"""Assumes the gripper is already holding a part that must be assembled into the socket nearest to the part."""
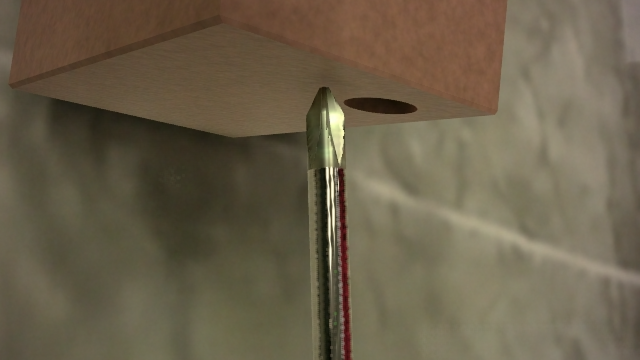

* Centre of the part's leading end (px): [324, 87]
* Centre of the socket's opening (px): [380, 106]
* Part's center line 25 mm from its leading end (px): [331, 307]
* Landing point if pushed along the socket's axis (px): [325, 78]
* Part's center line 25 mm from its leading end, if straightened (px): [299, 305]
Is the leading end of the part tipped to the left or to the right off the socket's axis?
Left
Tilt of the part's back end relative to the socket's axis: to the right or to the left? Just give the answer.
Right
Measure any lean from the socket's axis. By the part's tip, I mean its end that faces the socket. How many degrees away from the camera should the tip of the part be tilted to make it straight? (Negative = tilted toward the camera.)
-3°
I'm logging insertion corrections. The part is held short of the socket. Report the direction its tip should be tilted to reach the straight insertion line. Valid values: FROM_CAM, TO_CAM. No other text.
TO_CAM
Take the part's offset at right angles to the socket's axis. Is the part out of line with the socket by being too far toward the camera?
Yes
